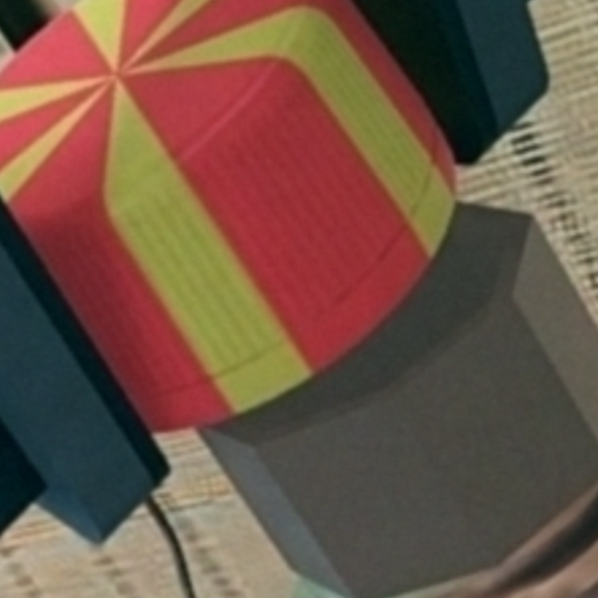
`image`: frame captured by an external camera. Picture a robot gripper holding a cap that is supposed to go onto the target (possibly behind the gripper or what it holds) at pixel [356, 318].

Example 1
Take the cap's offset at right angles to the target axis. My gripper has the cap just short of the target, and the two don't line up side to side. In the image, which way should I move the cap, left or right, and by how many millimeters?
Right, 5 mm
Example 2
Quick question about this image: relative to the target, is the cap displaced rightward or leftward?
It's displaced leftward.
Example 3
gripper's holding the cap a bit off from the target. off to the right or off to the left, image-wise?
to the left
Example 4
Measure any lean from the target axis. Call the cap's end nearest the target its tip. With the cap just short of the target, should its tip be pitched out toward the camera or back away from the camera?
Out toward the camera
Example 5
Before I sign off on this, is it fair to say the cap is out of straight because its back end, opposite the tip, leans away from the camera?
No
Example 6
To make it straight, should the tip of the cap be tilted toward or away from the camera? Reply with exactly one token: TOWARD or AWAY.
TOWARD
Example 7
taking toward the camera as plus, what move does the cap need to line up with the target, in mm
+6 mm
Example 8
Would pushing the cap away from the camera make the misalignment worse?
Yes
